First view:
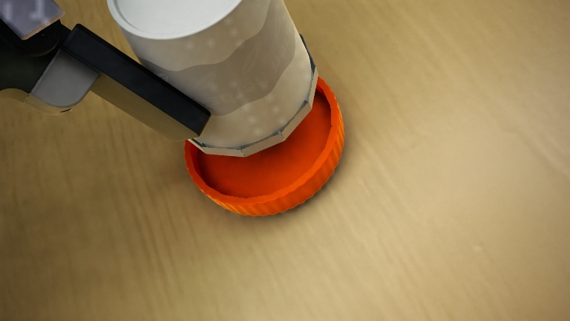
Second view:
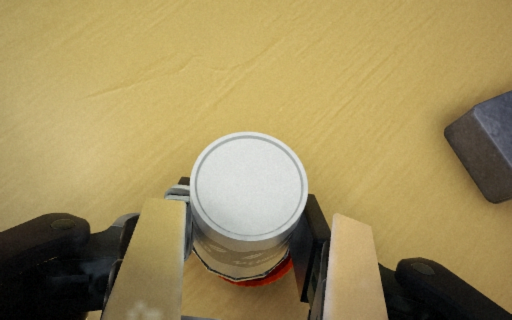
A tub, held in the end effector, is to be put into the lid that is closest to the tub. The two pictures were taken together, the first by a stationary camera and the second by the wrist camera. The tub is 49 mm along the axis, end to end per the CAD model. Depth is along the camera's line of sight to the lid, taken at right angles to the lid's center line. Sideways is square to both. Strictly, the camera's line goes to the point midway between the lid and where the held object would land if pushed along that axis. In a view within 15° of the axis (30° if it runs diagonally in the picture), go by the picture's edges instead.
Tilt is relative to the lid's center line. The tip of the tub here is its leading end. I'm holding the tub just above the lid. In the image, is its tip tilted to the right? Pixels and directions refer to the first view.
No

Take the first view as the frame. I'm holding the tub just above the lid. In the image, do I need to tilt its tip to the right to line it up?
Yes

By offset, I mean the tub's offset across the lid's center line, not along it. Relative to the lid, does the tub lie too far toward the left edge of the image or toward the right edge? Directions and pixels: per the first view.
It lies too far toward the right edge.

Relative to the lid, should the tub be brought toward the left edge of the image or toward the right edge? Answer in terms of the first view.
It should be brought toward the left edge.

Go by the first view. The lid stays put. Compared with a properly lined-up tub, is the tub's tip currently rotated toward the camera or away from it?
The tip is rotated 6° away from the camera.

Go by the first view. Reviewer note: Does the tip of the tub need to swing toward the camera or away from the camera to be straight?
The tip needs to swing 6° toward the camera.

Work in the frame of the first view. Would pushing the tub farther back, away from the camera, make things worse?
Yes
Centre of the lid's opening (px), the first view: [258, 129]
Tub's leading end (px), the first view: [242, 88]
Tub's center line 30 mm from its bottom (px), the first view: [208, 25]
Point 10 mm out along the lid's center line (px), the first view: [246, 112]
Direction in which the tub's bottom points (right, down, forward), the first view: [0.22, 0.43, 0.88]
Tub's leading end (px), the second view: [241, 226]
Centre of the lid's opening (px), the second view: [250, 229]
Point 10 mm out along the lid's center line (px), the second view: [251, 225]
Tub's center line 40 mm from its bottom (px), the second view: [247, 193]
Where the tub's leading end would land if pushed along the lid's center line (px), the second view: [240, 232]
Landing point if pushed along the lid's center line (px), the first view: [260, 116]

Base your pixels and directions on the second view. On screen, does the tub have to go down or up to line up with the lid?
Up
